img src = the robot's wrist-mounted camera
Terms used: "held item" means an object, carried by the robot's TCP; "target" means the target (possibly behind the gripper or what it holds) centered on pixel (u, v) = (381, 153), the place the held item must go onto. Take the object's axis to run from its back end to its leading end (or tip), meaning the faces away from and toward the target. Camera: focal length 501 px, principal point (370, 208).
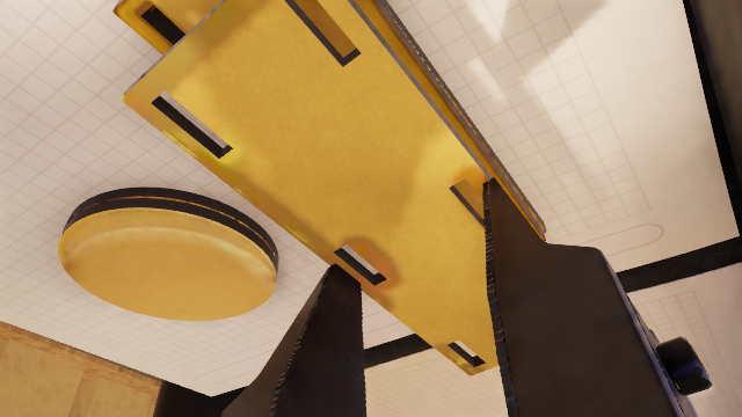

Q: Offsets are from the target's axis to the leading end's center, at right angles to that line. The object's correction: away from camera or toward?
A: Toward the camera.
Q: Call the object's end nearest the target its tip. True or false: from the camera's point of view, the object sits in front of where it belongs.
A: False
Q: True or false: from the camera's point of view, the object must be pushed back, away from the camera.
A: False
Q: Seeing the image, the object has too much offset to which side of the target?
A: The right
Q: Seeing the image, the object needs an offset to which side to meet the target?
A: The left
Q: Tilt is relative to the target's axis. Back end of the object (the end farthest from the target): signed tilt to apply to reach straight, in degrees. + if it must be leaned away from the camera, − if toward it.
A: 7.7°
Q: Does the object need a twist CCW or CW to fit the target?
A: It needs a 2.9° twist CW.
